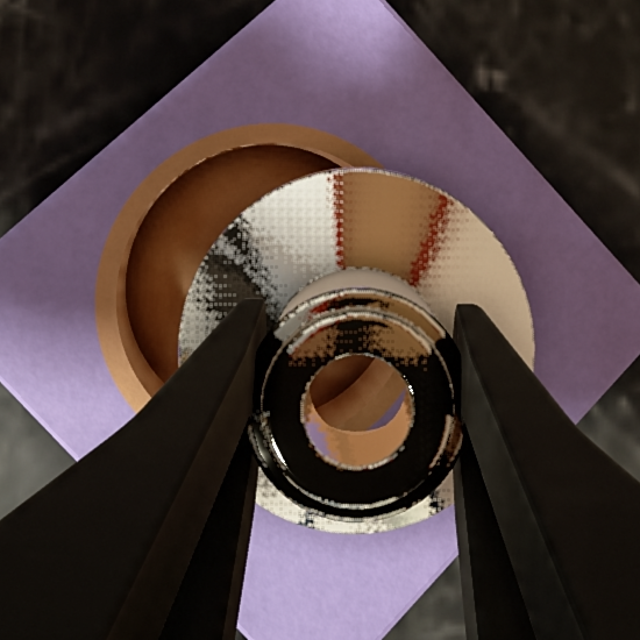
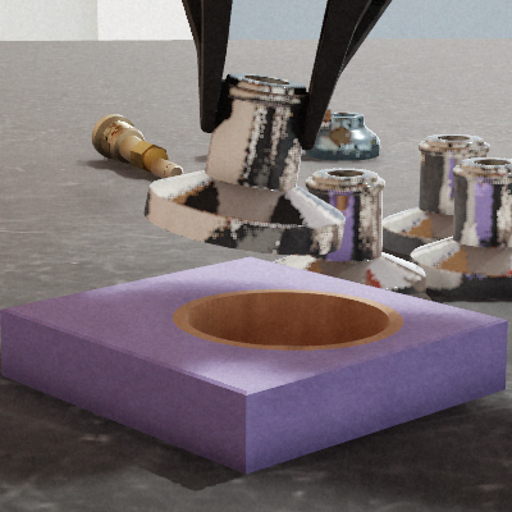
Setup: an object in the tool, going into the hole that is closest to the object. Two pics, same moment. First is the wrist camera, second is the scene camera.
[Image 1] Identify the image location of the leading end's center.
(357, 338)

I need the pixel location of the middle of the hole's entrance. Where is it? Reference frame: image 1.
(271, 292)

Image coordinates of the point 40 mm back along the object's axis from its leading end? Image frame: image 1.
(356, 404)

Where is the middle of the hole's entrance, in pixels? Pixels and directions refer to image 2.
(287, 317)

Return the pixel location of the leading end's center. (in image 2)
(242, 228)

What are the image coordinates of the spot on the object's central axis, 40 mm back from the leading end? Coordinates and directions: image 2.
(265, 90)

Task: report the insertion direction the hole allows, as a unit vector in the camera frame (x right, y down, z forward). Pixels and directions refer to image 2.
[0.02, 0.98, 0.18]

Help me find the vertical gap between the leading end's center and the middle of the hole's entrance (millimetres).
24.9 mm

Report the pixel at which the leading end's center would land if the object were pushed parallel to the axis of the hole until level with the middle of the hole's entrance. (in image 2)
(241, 313)

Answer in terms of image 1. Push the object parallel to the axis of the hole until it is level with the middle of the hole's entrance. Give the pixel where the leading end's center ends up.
(337, 312)

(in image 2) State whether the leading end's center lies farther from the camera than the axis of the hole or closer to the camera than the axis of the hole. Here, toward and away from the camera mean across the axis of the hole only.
Farther

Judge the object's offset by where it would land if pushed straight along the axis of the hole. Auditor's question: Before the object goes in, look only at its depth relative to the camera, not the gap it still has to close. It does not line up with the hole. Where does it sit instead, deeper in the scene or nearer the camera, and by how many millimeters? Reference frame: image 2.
Deeper in the scene, 3.9 mm

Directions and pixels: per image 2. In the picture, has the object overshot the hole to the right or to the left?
It has overshot to the left.

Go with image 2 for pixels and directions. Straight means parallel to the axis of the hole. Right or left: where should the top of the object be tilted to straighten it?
left

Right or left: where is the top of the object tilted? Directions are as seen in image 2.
right

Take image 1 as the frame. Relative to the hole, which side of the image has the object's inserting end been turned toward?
Right

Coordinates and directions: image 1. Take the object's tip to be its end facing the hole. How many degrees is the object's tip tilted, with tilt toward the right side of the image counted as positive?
9°
